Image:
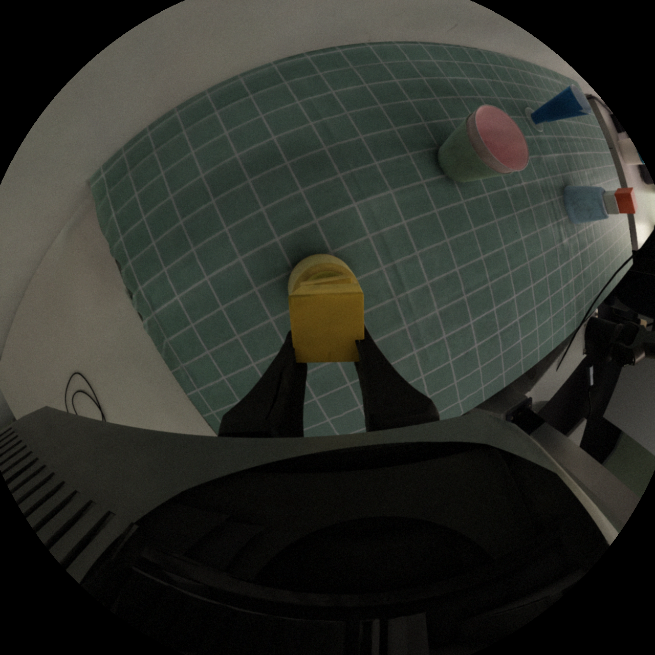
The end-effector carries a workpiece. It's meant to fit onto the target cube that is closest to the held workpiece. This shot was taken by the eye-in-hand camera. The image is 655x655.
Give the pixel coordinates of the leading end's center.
(331, 312)
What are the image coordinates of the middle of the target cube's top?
(329, 307)
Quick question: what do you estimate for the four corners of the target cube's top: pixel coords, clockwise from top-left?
(298, 286), (351, 277), (358, 327), (307, 336)
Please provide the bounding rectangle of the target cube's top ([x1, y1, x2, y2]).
[298, 277, 358, 336]
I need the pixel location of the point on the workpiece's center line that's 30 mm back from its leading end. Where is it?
(327, 326)
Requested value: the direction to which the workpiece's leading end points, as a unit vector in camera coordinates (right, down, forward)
[0.07, -0.30, 0.95]
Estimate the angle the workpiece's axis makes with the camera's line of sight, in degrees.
14°
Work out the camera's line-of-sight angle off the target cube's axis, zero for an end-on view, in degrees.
12°
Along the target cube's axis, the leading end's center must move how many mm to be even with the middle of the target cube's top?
Hard to tell when looking along the axis: probably 0 to 17 mm. A side view would help.
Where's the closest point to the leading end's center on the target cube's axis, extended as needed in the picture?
(331, 311)
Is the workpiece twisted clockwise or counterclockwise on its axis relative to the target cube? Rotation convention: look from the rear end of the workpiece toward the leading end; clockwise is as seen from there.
Clockwise
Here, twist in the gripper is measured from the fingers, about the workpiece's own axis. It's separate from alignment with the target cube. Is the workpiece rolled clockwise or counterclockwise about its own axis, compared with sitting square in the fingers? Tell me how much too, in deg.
Clockwise, 5°
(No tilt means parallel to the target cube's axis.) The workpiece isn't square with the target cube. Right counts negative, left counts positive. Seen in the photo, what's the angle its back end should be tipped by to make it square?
-8°
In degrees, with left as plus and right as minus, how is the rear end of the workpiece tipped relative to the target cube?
+8°
